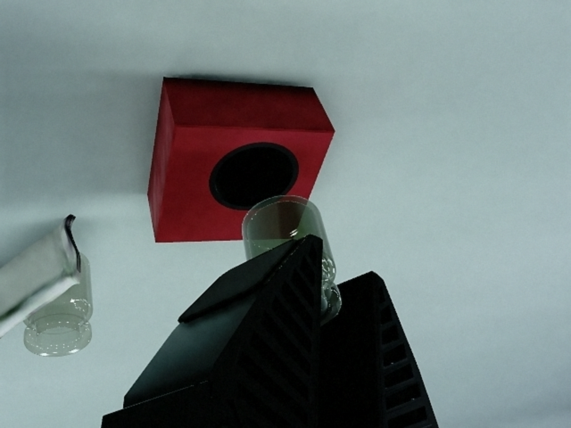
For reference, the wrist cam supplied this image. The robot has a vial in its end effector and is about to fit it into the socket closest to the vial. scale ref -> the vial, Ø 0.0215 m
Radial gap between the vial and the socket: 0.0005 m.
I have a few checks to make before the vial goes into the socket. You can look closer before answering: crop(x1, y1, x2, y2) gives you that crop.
crop(150, 110, 350, 310)
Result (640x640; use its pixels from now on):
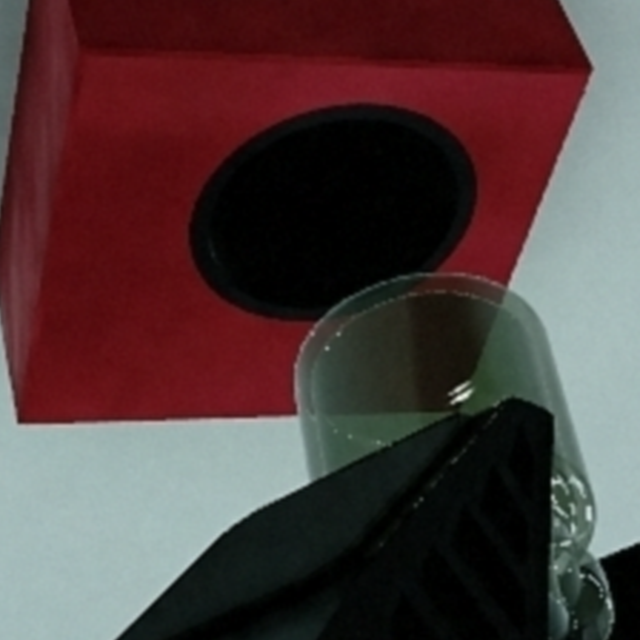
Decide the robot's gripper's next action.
Tilt the vial's tail end 6° to the right and 4° away from the viewer, pivoting on its leading end. Shift the vial 3 mm to the left and 3 mm toward the viewer. Then guide it straight in.
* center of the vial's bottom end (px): (421, 362)
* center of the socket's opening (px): (335, 218)
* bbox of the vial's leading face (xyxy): [292, 268, 547, 447]
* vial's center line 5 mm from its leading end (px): (430, 406)
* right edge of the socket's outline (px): (456, 175)
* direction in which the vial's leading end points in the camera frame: [-0.16, -0.70, 0.69]
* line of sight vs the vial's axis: 47°
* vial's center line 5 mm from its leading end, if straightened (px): (437, 406)
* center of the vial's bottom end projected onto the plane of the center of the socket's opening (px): (373, 230)
